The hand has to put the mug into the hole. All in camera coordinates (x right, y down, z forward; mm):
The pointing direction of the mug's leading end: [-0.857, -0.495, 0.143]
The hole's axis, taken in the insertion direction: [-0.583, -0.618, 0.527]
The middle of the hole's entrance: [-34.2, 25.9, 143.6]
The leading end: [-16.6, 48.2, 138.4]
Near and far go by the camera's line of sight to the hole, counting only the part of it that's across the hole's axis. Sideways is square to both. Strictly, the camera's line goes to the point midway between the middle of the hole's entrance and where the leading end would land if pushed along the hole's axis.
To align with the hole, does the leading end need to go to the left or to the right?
Left
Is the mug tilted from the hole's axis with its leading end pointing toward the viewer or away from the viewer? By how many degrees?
Toward, 17°
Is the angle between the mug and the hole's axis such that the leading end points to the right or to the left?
Left
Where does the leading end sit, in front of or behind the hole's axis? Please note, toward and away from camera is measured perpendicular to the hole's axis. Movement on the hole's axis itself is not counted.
Behind
